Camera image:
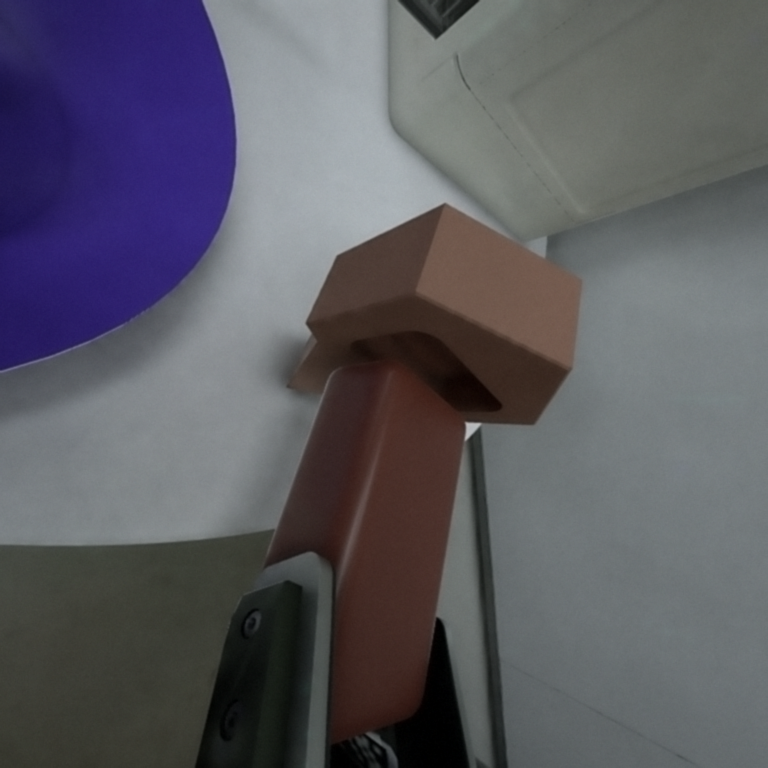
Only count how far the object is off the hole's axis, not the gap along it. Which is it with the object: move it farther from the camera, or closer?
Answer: Move it closer to the camera, 4 mm.
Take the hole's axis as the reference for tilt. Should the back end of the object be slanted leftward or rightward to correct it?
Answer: It should be slanted leftward.
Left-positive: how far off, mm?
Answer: 8 mm
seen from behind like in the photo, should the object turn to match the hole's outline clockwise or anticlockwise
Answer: anticlockwise
